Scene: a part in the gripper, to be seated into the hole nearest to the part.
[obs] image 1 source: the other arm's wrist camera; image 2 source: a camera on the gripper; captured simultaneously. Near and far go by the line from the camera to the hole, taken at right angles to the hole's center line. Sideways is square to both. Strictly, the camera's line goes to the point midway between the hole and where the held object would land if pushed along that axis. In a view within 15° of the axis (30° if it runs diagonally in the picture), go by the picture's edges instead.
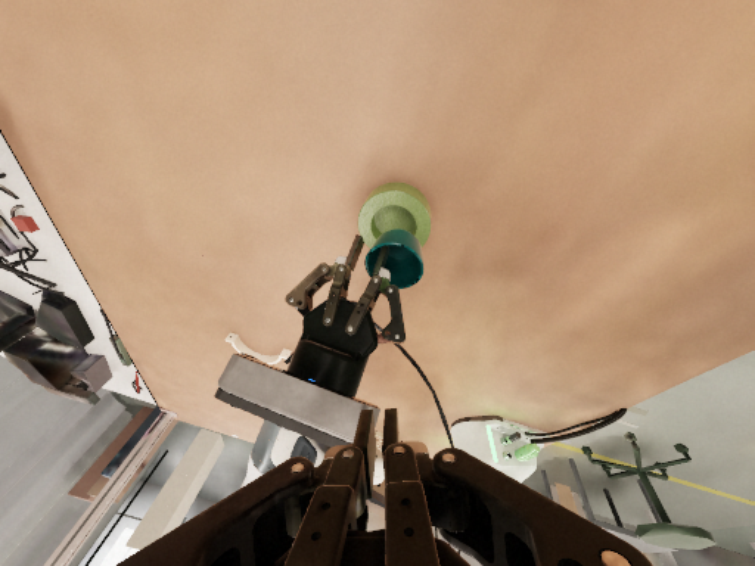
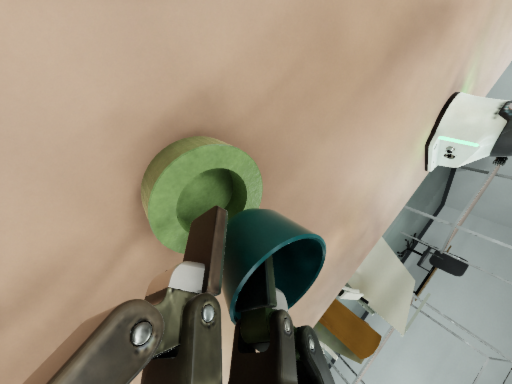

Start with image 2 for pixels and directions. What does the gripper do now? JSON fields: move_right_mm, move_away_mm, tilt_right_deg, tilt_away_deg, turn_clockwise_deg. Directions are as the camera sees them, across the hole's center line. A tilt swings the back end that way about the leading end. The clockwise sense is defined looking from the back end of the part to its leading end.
{"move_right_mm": 0.1, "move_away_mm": -12.7, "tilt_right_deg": 5, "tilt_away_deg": 0, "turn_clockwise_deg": 0}
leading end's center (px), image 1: [399, 244]
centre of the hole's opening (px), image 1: [393, 227]
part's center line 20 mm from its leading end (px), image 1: [396, 254]
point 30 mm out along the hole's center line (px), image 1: [390, 238]
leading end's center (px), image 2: [245, 234]
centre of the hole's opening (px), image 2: [215, 204]
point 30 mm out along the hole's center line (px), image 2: [234, 222]
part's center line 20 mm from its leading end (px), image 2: [260, 253]
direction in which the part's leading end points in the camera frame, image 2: [-0.52, -0.43, 0.74]
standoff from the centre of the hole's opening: 3.41 cm
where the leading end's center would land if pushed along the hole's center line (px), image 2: [223, 212]
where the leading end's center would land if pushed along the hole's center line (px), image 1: [402, 231]
